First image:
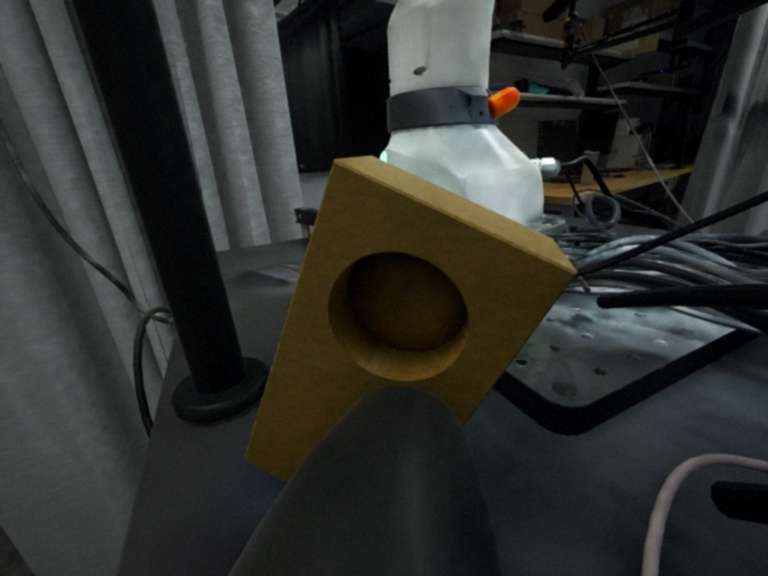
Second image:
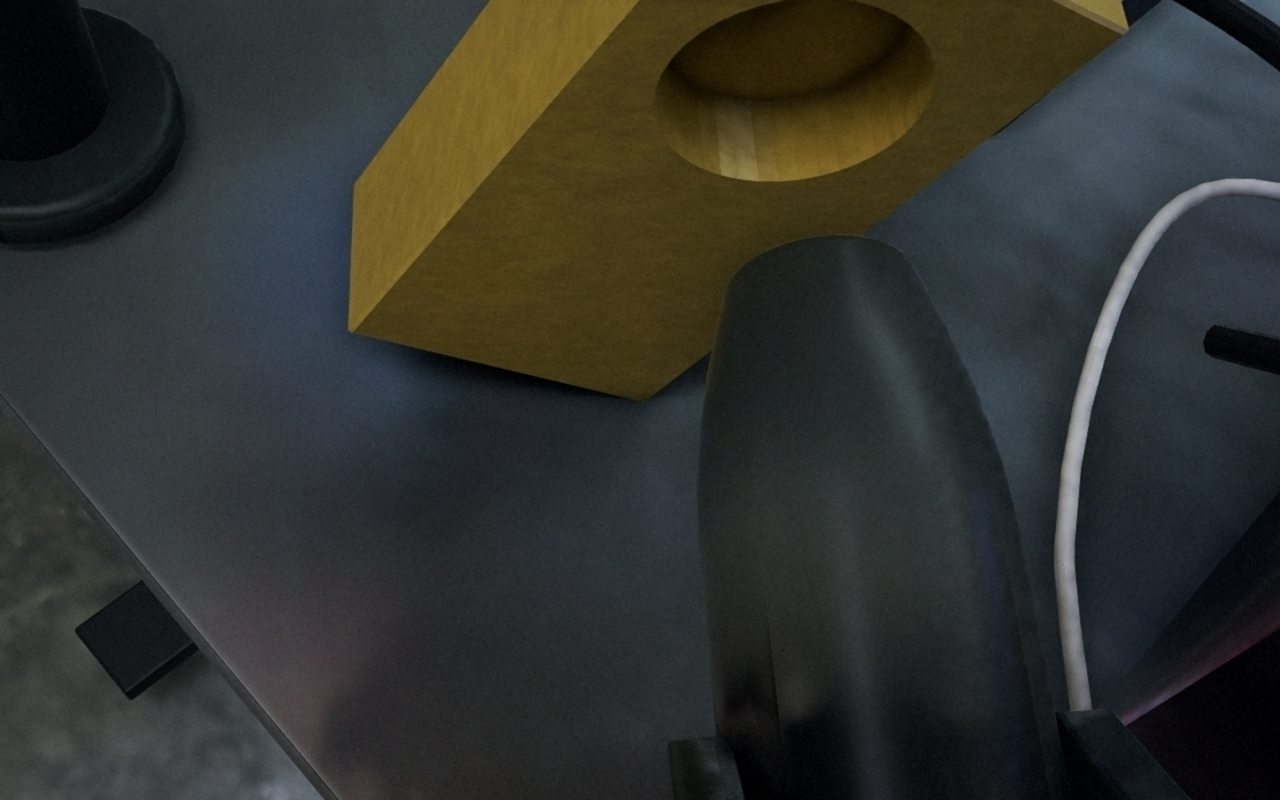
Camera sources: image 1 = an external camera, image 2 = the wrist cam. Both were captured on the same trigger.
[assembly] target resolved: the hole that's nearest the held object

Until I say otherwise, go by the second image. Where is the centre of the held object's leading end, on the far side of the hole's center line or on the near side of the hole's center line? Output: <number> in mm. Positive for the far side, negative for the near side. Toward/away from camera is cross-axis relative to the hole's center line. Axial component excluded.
18.8
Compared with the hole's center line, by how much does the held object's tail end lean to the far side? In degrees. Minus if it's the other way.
4
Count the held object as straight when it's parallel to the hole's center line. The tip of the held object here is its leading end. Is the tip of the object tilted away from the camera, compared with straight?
No
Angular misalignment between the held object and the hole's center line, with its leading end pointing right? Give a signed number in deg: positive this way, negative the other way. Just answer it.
0
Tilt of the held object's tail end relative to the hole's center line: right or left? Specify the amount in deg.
0 degrees
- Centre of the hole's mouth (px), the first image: x=394, y=321
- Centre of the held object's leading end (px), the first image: x=407, y=425
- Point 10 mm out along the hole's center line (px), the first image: x=384, y=341
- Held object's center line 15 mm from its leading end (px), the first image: x=393, y=489
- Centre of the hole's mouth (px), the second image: x=793, y=97
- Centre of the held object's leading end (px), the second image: x=817, y=275
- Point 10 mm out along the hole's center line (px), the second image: x=802, y=162
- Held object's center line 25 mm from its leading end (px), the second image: x=842, y=449
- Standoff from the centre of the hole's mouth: 15.1 mm
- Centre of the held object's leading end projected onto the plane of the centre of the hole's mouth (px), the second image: x=804, y=183
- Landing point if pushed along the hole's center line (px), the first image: x=418, y=383
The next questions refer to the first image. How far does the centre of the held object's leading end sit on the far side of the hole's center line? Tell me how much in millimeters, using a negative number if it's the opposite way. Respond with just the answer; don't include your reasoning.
15.3
